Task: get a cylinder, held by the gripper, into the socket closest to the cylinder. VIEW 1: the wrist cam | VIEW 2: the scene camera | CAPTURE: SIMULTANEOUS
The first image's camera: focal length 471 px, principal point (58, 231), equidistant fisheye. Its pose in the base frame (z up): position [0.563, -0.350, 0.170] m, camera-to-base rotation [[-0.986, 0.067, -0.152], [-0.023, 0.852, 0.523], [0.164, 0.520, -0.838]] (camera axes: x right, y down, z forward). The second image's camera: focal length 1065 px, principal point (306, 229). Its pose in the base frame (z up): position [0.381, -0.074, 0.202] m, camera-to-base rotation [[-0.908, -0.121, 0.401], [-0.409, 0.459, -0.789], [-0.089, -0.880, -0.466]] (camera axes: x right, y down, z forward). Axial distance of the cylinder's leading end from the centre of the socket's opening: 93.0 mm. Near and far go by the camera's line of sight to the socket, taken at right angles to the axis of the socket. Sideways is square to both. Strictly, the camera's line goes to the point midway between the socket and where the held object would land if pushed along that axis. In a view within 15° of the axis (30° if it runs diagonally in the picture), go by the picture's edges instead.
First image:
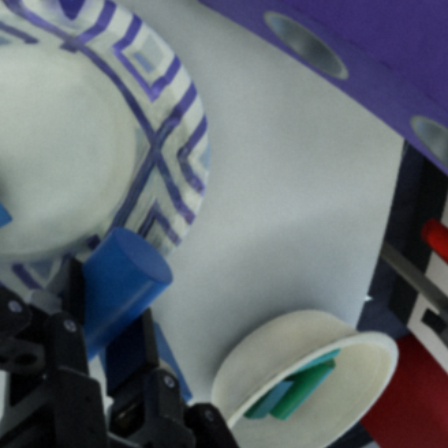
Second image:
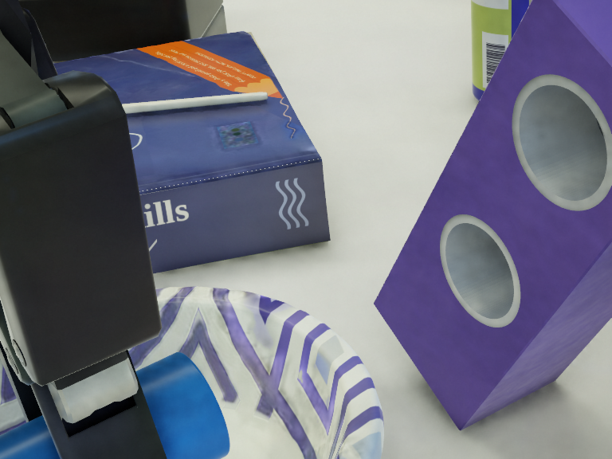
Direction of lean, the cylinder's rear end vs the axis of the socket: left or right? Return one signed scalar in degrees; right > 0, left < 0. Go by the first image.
-4
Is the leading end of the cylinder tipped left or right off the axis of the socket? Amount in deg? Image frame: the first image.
4° right
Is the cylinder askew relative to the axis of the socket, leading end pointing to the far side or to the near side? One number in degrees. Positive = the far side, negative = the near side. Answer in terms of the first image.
-3
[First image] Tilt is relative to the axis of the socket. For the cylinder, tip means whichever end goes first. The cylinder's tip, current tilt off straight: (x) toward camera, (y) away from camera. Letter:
x
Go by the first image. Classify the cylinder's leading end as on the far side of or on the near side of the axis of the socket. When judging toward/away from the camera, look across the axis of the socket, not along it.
far side
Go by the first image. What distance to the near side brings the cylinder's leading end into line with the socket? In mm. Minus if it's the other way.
2
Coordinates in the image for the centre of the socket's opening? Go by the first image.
(305, 45)
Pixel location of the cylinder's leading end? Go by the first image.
(144, 254)
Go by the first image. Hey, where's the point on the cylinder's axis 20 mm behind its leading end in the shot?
(109, 290)
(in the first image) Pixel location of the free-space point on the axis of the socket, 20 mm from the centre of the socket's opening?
(272, 90)
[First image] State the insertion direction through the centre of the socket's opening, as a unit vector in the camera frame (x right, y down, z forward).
[0.55, -0.75, -0.36]
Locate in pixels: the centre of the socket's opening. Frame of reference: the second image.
(478, 271)
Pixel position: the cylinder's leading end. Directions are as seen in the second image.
(202, 403)
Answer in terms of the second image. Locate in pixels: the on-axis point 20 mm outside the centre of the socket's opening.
(424, 295)
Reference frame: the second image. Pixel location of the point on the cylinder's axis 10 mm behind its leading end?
(167, 420)
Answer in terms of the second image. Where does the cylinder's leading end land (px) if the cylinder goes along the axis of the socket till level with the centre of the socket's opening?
(481, 277)
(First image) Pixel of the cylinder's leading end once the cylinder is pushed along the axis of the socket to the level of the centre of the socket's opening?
(304, 46)
